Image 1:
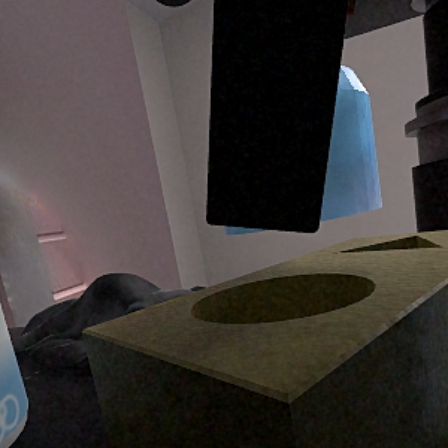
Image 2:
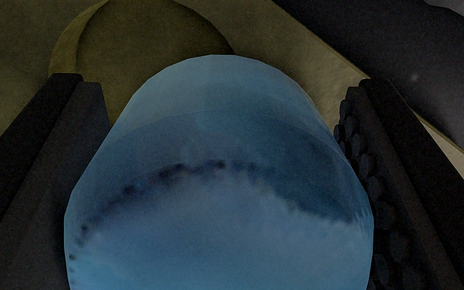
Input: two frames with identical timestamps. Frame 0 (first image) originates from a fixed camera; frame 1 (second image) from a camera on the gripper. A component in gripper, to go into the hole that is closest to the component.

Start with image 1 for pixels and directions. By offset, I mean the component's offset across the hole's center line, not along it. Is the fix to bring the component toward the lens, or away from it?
Toward the lens, 15 mm.
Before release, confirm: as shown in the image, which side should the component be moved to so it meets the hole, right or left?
Left
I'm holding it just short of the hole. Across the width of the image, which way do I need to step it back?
To the left.
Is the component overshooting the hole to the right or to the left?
right
